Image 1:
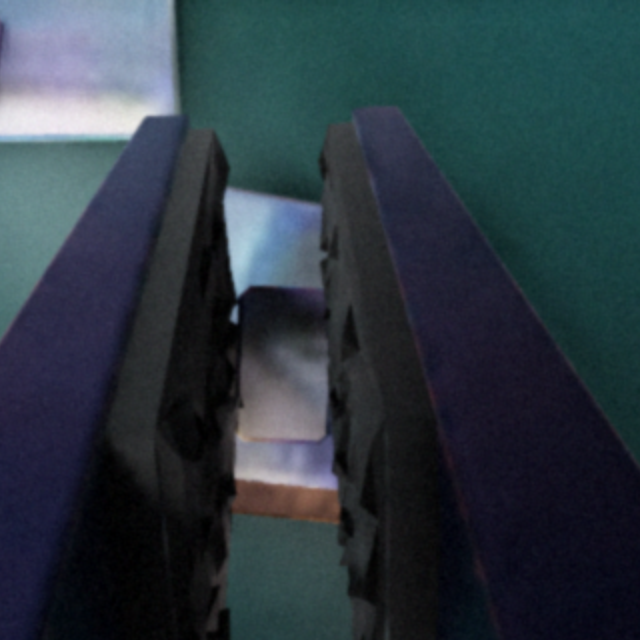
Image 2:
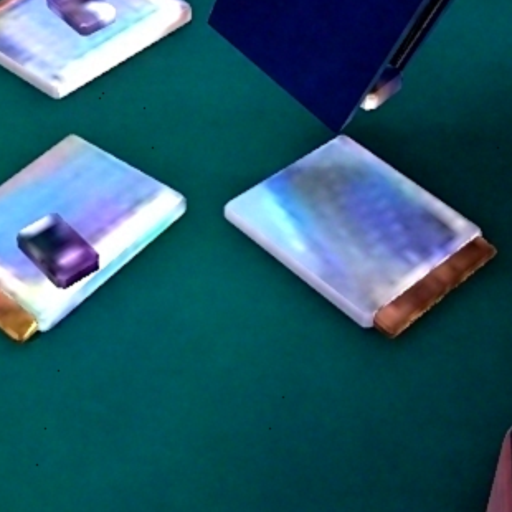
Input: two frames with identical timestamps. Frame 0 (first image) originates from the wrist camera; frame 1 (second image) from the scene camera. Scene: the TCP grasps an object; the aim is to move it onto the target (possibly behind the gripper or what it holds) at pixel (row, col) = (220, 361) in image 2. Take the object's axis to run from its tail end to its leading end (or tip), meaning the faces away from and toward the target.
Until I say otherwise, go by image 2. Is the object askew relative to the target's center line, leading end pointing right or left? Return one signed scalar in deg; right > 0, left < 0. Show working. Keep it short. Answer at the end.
Leading end at (353, 78)
10 mm back along its center line: (359, 28)
If it were straight, that would be at (358, 28)
The difference has a component of 1.0 px right
At about 6.7 px/mm, that's 1.0 / 6.7 = 0.1 mm
Its tail end leans asin(0.1 / 10) = 1° that way, so its leading end points left
=> -1
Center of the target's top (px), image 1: (306, 363)
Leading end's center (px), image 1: (285, 363)
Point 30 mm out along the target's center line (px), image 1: (309, 394)
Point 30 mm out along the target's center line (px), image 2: (376, 89)
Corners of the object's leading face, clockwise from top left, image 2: (301, 71), (336, 45), (405, 85), (370, 112)
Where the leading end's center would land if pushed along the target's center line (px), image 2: (339, 219)
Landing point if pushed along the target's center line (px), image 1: (287, 337)
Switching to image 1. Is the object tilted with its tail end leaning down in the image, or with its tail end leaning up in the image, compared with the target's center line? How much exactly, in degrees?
Down, 1 deg
